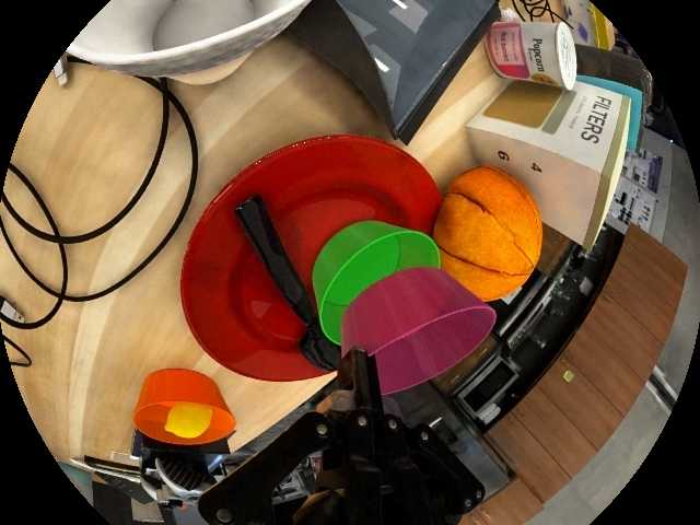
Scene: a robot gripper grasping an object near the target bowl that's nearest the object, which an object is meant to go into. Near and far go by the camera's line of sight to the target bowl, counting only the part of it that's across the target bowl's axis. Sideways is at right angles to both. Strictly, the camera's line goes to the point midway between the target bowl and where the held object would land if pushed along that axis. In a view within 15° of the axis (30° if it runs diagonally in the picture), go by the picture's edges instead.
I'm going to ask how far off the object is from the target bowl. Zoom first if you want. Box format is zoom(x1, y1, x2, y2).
zoom(250, 180, 490, 420)
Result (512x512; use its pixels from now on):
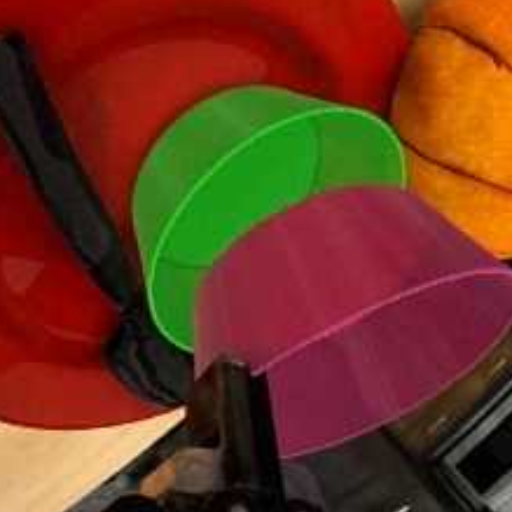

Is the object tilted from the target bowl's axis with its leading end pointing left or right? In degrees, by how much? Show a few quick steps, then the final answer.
Leading end at (316,275)
30 mm back along its center line: (349,341)
If it were straight, that would be at (366,329)
The difference has a component of 20.9 px left
At about 2.92 px/mm, that's 20.9 / 2.92 = 7.2 mm
Its back end leans asin(7.2 / 30) = 14° that way, so its leading end points right
=> Right, 14 degrees

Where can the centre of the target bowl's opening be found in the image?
(291,247)

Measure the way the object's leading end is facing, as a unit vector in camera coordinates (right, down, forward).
[-0.27, -0.65, 0.71]

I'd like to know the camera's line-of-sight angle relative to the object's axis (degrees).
60 degrees

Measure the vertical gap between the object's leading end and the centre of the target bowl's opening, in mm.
15.8 mm

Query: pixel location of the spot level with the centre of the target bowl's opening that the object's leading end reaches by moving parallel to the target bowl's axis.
(292,250)

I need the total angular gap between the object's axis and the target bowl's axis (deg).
14 degrees
